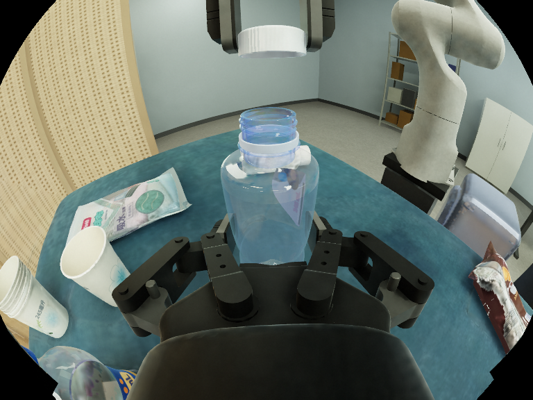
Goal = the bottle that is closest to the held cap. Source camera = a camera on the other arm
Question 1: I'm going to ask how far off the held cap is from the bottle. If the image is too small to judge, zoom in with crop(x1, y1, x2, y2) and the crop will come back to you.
crop(210, 0, 340, 130)
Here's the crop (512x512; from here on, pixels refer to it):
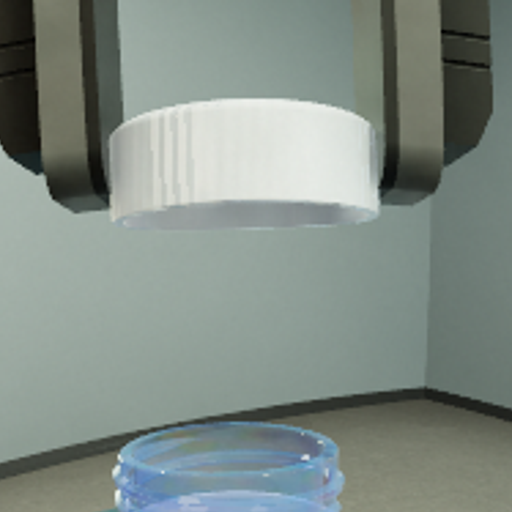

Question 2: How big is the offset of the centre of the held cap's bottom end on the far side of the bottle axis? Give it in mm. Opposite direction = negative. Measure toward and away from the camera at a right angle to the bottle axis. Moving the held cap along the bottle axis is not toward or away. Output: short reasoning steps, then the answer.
Bottom at [245, 217], bottle at [228, 445]
Gap along the axis ≈ 29.2 mm
Pushed straight on, it lands at [251, 439]
Its miss has a component of 5.6 px to the far side
Scale that way ≈ 1.86 px/mm
Offset = 5.6 / 1.86 = 3.0 mm
Answer: +3.0

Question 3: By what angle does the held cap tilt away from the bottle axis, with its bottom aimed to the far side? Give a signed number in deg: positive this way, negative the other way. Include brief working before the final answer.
If it were straight, the held cap would be seen about 92° from end-on
It's seen about 97° from end-on
Its tail end leans 97 - 92 = 5° to the far side, so its bottom points to the near side
Answer: -5

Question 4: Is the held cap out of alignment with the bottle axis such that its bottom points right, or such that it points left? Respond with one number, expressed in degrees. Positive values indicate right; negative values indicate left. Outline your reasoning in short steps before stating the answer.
Bottom at [245, 217]
10 mm back along its center line: [242, 141]
If it were straight, that would be at [242, 140]
The difference has a component of 0.9 px left
At about 8.56 px/mm, that's 0.9 / 8.56 = 0.1 mm
Its tail end leans asin(0.1 / 10) = 1° that way, so its bottom points right
Answer: +1

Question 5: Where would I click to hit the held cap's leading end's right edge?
[377, 218]

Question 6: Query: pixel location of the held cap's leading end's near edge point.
[247, 200]
